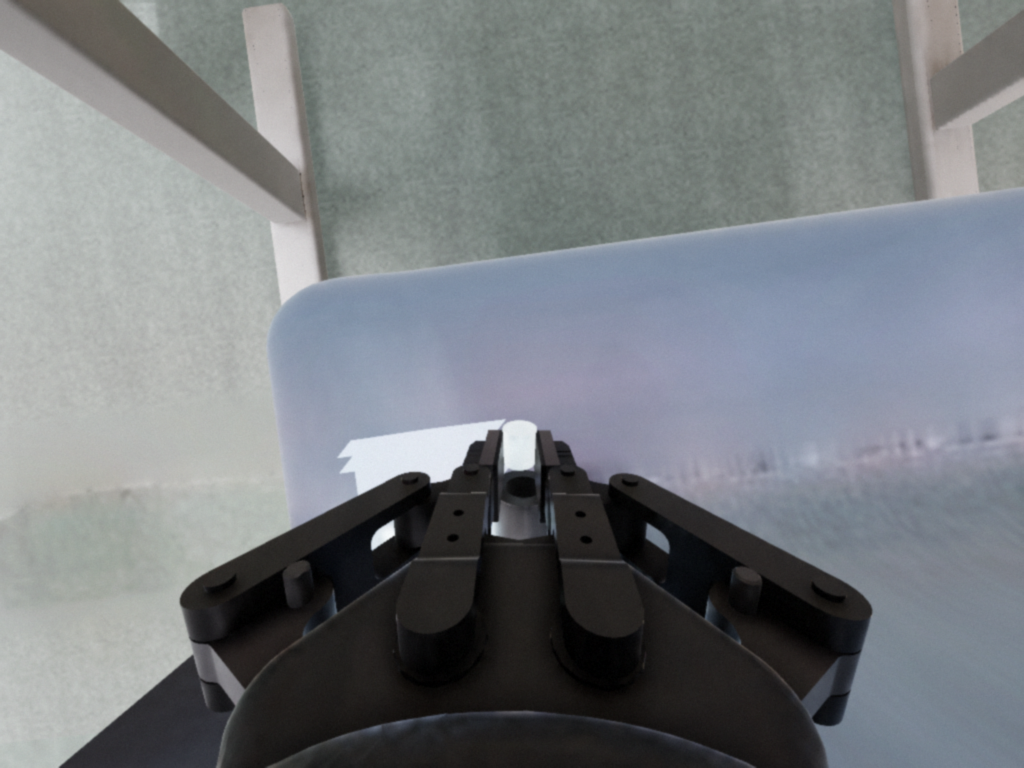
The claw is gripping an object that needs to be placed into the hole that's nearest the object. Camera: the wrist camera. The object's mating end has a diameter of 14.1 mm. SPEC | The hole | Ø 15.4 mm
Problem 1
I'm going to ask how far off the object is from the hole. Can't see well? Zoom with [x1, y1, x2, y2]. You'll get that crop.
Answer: [460, 410, 580, 530]
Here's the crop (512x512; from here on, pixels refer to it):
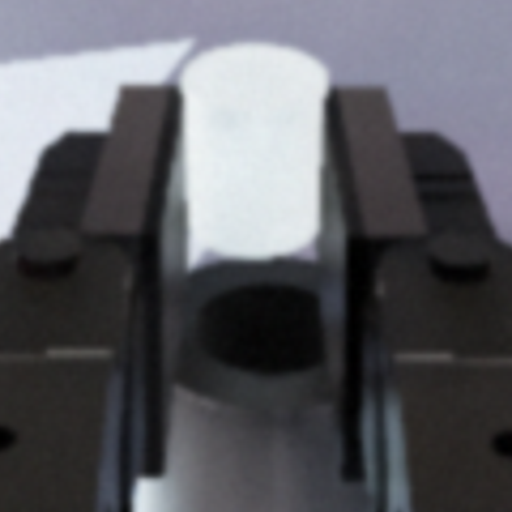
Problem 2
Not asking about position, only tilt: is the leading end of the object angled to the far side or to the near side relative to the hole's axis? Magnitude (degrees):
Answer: 1° to the far side
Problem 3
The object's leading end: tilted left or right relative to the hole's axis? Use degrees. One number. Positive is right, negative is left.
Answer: +1
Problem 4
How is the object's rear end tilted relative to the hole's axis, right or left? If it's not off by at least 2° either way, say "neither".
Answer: neither
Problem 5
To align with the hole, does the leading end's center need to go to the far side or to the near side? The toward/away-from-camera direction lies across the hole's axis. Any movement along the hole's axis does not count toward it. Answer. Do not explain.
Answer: near side
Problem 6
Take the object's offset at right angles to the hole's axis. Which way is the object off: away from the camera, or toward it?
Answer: away
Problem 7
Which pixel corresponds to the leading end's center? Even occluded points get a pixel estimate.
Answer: (254, 225)
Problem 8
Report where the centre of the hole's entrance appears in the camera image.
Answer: (270, 326)
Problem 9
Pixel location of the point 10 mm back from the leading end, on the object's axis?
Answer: (254, 140)
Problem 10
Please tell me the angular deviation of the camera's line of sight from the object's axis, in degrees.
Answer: 58
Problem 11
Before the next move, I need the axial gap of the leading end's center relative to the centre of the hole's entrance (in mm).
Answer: 6.6
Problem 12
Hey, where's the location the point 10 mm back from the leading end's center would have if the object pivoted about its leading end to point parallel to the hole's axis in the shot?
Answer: (255, 139)
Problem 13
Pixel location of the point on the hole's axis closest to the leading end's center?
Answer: (271, 269)
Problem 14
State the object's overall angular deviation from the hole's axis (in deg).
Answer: 1
